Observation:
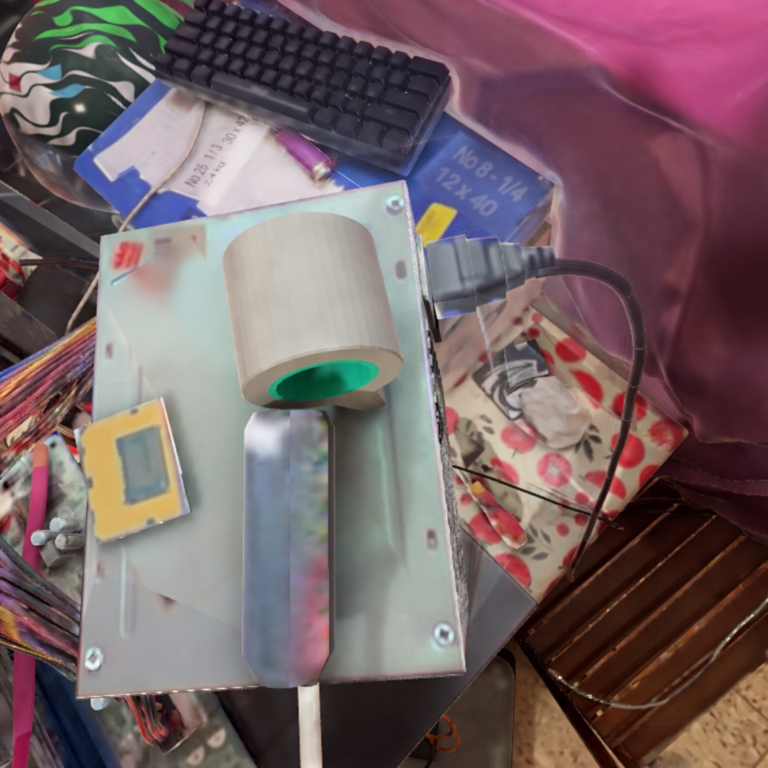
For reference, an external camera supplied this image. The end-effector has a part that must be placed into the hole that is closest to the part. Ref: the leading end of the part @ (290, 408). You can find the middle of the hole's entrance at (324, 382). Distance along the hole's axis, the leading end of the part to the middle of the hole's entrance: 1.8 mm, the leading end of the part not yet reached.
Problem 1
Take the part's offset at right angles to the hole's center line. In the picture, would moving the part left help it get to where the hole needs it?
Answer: No
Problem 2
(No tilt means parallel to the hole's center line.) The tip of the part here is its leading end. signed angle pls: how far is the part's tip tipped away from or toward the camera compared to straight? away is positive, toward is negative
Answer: -13°
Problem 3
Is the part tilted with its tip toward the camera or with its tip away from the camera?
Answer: It's tilted 13° with its tip toward the camera.
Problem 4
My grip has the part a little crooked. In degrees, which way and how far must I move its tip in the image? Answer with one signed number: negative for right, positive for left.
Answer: 9°
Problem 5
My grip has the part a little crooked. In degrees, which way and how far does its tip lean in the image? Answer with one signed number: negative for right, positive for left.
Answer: -9°
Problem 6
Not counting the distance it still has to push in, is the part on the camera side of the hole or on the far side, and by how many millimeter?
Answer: On the far side, 9.8 mm.
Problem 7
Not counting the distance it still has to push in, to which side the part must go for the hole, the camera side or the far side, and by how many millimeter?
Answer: To the camera side, 9.8 mm.
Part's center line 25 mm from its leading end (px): (291, 510)
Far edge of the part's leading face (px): (293, 410)
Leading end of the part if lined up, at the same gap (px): (325, 389)
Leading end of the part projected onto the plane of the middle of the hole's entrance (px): (289, 401)
